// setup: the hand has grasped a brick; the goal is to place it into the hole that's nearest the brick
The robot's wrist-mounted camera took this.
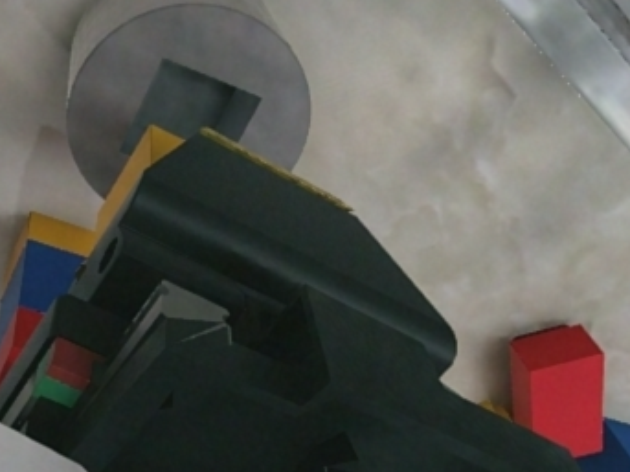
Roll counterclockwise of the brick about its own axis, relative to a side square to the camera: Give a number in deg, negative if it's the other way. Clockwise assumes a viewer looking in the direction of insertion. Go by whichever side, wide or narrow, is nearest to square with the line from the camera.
-32

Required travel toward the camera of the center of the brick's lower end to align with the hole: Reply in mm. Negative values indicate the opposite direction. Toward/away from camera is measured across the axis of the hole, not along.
7.2

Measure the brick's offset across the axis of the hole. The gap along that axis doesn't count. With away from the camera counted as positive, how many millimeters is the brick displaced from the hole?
7.2 mm

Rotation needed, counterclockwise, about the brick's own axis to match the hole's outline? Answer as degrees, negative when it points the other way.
4

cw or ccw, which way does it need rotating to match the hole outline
ccw

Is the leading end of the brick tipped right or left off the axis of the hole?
right

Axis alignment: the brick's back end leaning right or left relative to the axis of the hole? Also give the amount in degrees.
left, 3°
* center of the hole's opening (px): [189, 125]
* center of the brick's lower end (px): [174, 194]
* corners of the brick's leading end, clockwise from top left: [150, 123], [253, 173], [195, 257], [96, 214]
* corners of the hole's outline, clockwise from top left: [162, 57], [262, 97], [214, 186], [118, 151]
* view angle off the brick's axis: 31°
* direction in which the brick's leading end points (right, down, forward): [-0.02, -0.53, 0.85]
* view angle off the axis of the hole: 26°
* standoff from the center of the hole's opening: 25.4 mm
